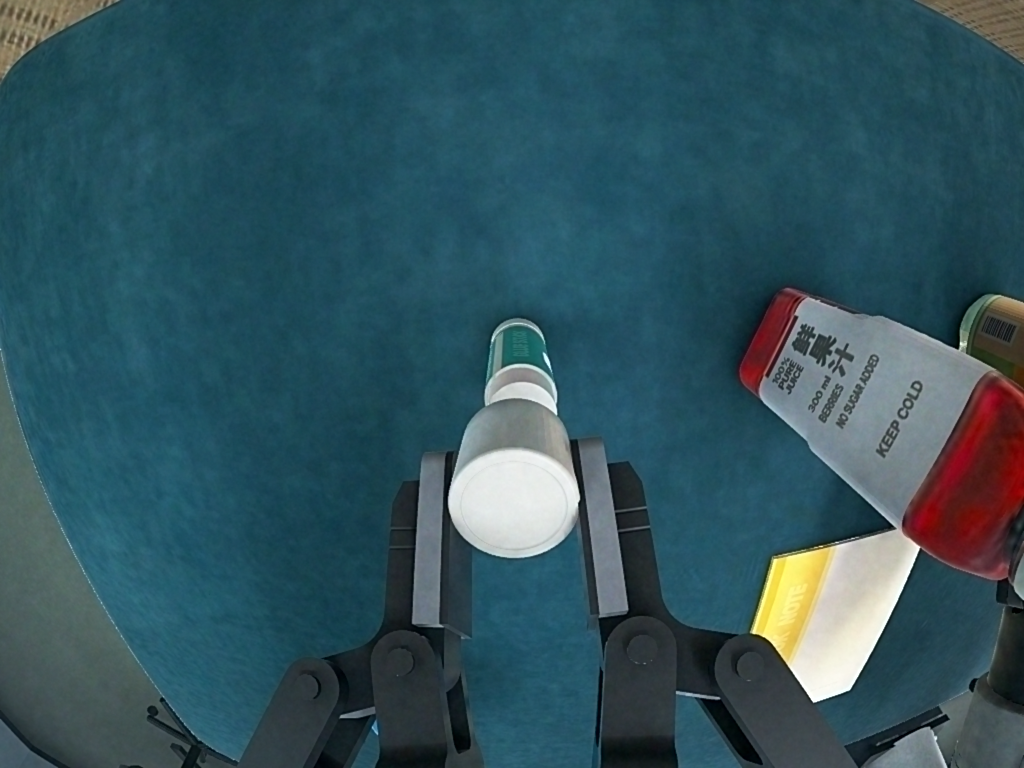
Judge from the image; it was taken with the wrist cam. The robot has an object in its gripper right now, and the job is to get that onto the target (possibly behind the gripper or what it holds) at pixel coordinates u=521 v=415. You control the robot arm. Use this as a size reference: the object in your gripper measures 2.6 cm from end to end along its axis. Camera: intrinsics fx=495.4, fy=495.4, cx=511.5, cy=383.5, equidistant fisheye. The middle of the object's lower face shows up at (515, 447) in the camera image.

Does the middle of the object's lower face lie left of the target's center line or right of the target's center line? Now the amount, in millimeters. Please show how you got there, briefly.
Leading end at (515, 447), target at (521, 415)
Gap along the axis ≈ 36.5 mm
Pushed straight on, it lands at (515, 392)
Its miss has a component of 6.0 px left
Scale that way ≈ 3.27 px/mm
Offset = 6.0 / 3.27 = 1.8 mm
Answer: 1.8 mm left
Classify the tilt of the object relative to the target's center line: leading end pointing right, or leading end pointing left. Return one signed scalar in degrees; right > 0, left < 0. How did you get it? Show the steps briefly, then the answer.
Leading end at (515, 447)
20 mm back along its center line: (514, 492)
If it were straight, that would be at (516, 493)
The difference has a component of 1.9 px left
At about 5.03 px/mm, that's 1.9 / 5.03 = 0.4 mm
Its rear end leans asin(0.4 / 20) = 1° that way, so its leading end points right
Answer: 1
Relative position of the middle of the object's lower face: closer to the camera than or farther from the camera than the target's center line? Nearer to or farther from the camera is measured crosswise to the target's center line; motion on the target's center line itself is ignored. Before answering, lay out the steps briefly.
Leading end at (515, 447), target at (521, 415)
Gap along the axis ≈ 36.5 mm
Pushed straight on, it lands at (515, 392)
Its miss has a component of 23.2 px closer to the camera
Scale that way ≈ 3.03 px/mm
Offset = 23.2 / 3.03 = 7.7 mm
Answer: closer
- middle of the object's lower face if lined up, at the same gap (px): (524, 475)
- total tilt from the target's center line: 1°
